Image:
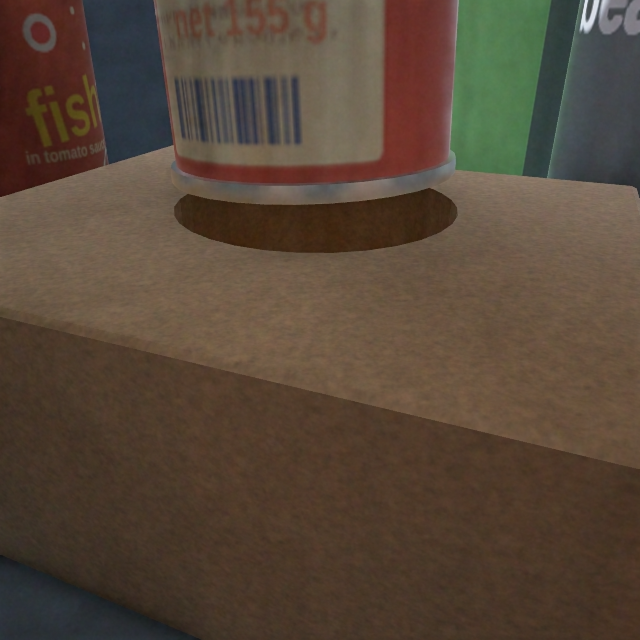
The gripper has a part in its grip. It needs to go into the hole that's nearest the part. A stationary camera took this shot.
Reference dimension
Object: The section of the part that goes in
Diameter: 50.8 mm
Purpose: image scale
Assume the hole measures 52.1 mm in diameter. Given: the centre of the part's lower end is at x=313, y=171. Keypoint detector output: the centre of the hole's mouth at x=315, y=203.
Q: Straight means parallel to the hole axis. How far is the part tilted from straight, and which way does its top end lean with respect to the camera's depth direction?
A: 2.4 degrees, top end away from the camera
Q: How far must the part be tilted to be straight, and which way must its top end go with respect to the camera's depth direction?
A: 2.4 degrees, top end toward the camera
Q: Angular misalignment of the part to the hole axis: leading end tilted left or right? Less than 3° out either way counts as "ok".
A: ok
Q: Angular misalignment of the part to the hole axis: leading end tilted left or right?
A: Right
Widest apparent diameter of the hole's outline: 284 px
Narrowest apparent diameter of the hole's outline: 82 px
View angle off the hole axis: 73.9°
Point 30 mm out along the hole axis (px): x=316, y=23
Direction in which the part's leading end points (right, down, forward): [0.03, 0.91, 0.42]
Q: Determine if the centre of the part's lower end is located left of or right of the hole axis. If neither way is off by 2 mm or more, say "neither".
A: neither
